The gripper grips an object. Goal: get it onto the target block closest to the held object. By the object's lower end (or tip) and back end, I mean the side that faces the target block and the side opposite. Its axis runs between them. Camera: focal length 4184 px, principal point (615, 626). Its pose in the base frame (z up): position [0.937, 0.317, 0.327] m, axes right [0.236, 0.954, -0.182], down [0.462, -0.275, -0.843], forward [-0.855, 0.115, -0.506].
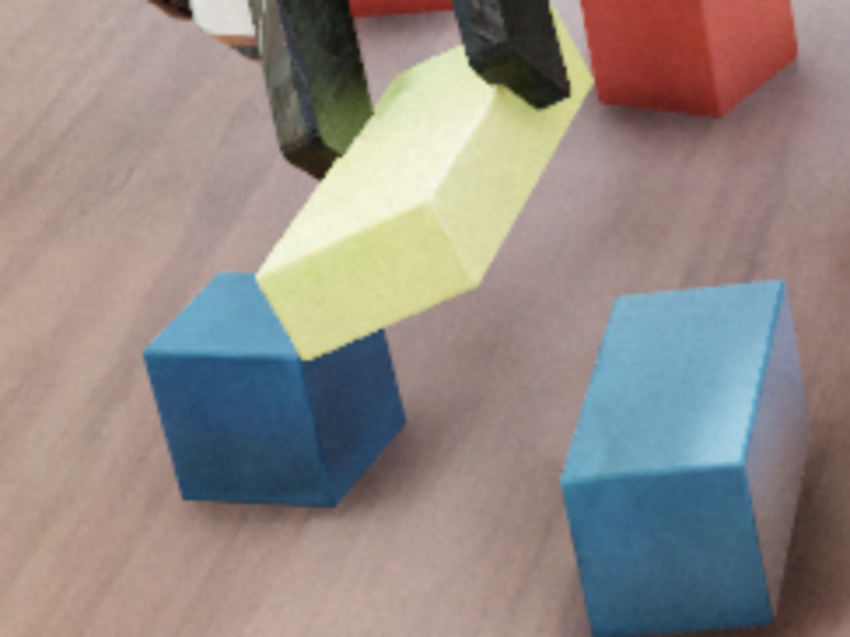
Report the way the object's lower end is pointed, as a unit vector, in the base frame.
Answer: [0.22, 0.25, -0.94]

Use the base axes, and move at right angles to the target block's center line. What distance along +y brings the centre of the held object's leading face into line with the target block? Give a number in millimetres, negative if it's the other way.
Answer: 28

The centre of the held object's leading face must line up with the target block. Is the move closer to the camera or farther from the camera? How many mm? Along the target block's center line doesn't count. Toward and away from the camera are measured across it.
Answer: farther, 3 mm

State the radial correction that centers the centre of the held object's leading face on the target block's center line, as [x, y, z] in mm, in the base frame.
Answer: [1.0, 27.6, 0.0]

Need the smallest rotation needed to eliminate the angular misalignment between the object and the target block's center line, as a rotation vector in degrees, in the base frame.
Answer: [-14, 13, 0]

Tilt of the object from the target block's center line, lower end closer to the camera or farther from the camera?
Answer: closer

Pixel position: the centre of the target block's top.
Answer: (675, 375)

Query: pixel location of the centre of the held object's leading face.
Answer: (457, 215)

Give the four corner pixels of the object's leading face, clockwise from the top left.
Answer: (438, 153), (596, 81), (480, 286), (302, 364)

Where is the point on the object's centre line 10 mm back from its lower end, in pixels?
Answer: (426, 157)

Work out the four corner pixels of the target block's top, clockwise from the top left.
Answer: (612, 294), (788, 276), (744, 464), (554, 481)

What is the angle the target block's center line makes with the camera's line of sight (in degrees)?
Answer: 63 degrees

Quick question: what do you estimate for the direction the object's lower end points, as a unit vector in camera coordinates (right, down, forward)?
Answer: [0.46, 0.83, 0.32]

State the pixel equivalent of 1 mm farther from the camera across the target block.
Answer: 3.0

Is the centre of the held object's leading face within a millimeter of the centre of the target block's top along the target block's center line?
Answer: no

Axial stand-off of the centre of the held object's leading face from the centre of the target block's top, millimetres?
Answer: 36 mm

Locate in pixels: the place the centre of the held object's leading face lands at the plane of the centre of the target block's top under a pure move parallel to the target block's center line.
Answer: (503, 420)

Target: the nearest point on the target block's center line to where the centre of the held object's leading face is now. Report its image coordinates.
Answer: (634, 169)
